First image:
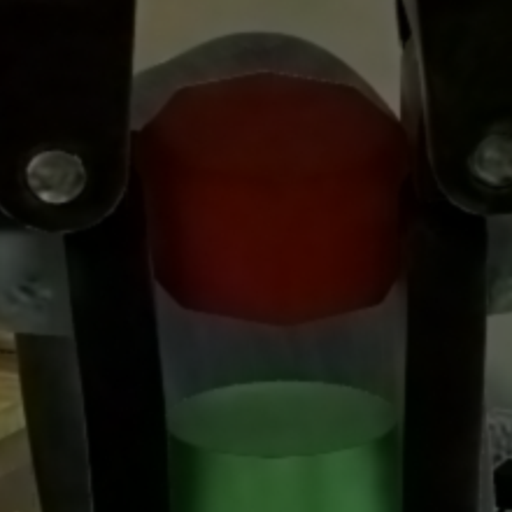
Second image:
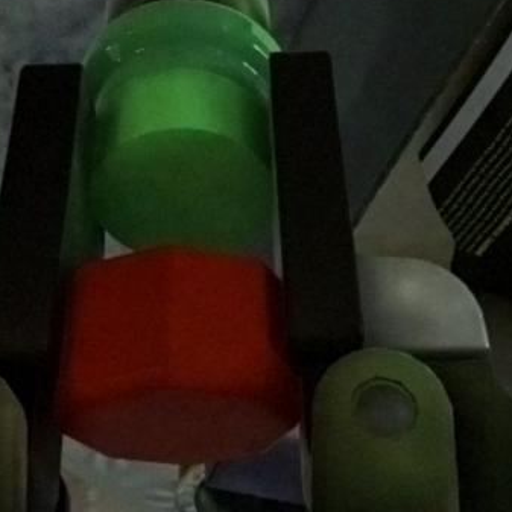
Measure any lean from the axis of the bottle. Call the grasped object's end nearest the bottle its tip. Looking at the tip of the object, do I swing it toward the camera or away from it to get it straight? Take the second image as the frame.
Away

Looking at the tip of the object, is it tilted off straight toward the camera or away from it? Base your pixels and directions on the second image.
Toward

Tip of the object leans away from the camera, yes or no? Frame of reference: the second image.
No
